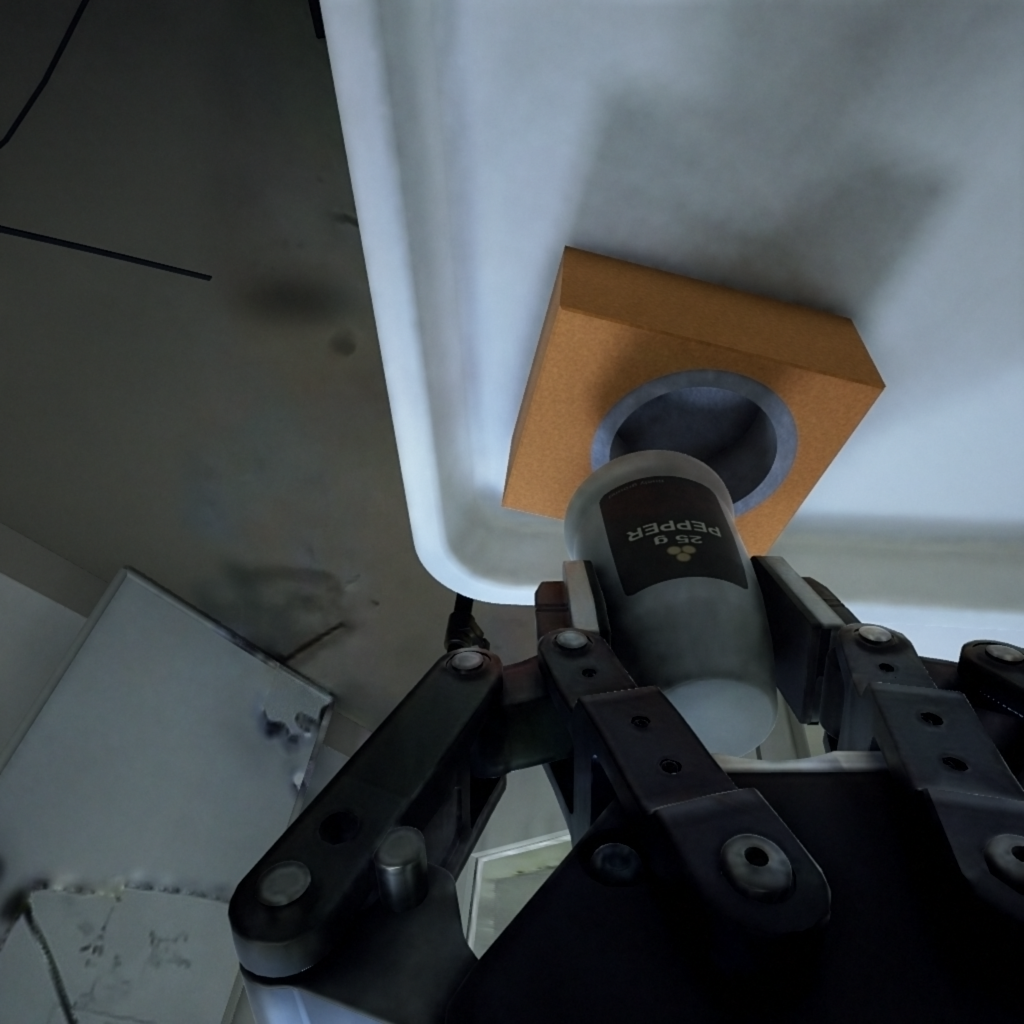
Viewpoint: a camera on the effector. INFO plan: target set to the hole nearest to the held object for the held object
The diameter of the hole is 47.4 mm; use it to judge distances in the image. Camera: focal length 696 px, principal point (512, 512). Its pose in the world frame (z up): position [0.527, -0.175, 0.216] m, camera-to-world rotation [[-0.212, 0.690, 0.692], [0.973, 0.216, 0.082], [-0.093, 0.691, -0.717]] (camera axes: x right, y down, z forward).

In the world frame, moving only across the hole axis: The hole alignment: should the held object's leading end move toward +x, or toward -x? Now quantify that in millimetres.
11.0 mm -x

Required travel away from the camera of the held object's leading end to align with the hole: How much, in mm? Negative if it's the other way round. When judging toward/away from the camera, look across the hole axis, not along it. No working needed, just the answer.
-5.4

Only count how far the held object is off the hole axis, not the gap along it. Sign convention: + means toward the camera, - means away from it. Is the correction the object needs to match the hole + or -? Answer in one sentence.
The correction is +.

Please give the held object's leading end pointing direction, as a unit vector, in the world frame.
[0.20, -0.05, -0.98]

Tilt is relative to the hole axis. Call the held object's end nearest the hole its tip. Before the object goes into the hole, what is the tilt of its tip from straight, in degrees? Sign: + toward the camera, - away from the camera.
-9°

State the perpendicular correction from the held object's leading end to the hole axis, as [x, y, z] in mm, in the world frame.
[-11.0, 10.5, 0.0]

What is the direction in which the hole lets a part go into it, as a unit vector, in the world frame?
[0.00, 0.00, -1.00]

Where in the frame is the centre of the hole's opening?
(691, 456)

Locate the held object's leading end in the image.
(646, 522)

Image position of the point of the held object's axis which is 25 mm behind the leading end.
(663, 578)

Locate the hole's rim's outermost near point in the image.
(686, 388)

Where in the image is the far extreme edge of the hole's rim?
(695, 514)

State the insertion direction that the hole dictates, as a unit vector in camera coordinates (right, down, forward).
[0.09, -0.69, 0.72]

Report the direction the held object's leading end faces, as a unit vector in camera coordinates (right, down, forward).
[0.00, -0.55, 0.84]

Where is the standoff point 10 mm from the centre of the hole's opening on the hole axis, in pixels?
(694, 479)

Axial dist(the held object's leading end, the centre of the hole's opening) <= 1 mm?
No

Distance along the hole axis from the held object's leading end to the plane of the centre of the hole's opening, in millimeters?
19.8 mm

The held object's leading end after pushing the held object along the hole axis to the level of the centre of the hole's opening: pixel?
(643, 475)

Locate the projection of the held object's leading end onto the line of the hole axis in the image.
(698, 502)
